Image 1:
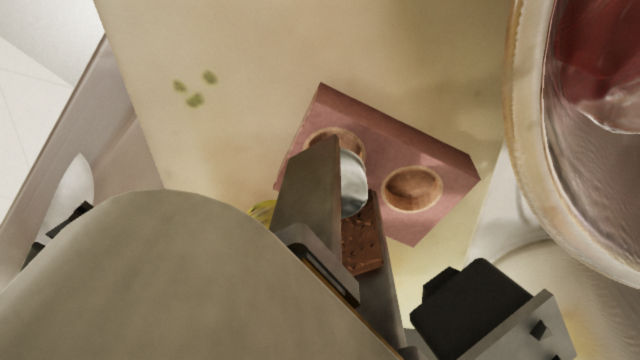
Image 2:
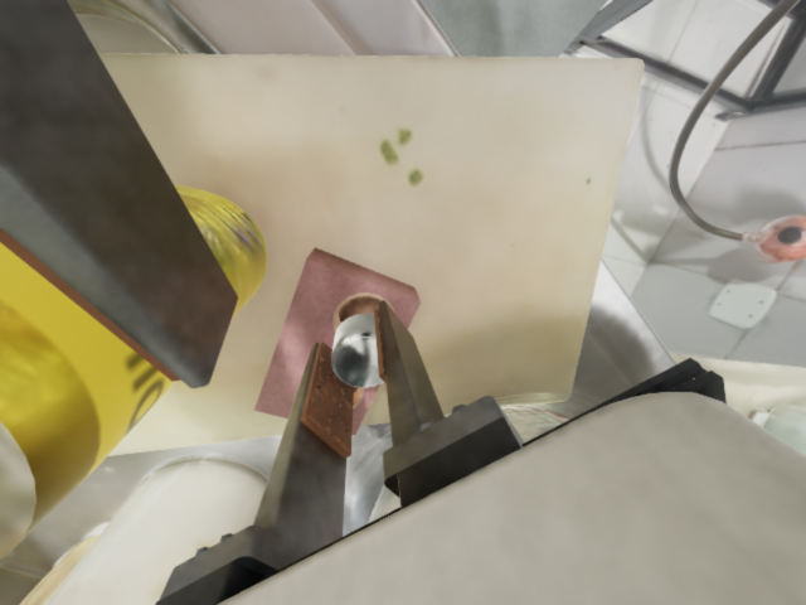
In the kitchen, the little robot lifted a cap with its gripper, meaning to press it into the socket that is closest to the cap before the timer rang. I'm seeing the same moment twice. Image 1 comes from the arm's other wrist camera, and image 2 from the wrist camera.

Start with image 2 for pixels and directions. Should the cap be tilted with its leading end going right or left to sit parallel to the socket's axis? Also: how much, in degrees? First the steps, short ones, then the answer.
Leading end at [364, 339]
20 mm back along its center line: [365, 364]
If it were straight, that would be at [364, 361]
The difference has a component of 0.6 px right
At about 2.28 px/mm, that's 0.6 / 2.28 = 0.3 mm
Its back end leans asin(0.3 / 20) = 1° that way, so its leading end points left
=> right, 1 degree
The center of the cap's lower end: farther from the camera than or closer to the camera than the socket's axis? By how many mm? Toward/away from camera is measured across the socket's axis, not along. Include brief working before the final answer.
Image 2: leading end at [364, 339], socket at [365, 322]
Image 1: leading end at [335, 172], socket at [333, 155]
Let g be the gap along the axis, d the offset away from image 2's camera, and s the offset to the right in image 2
s ≈ -0.2 mm
In image 2 it looks 8.8 mm out along the axis: 0.43 g + 0.9 d = 8.8
In image 1 it looks 8.6 mm out along the axis: 0.54 g - 0.03 d - 0.84 s = 8.6
Solving: g = 15.7 mm, d = 2.3 mm
=> farther, 2.3 mm
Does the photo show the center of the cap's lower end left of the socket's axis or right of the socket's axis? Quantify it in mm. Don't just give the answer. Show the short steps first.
Leading end at [364, 339], socket at [365, 322]
Gap along the axis ≈ 15.7 mm
Pushed straight in, it lands at [364, 326]
Its miss has a component of 0.4 px left
Scale that way ≈ 1.83 px/mm
Offset = 0.4 / 1.83 = 0.2 mm
=> left, 0.2 mm
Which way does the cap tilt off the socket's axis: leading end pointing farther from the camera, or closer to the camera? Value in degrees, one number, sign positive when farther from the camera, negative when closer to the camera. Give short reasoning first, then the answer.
If it were straight, the cap would be seen about 29° from end-on
It's seen about 33° from end-on
Its back end leans 33 - 29 = 4° farther from the camera, so its leading end points closer to the camera
=> -4
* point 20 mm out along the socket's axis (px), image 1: [330, 177]
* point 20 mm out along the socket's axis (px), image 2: [365, 340]
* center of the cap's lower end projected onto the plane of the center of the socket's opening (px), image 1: [337, 156]
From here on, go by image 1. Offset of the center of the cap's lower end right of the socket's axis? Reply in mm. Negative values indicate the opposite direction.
2.2
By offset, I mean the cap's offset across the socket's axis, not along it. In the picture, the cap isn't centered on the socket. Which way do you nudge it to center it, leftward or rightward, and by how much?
Leftward, 2.2 mm
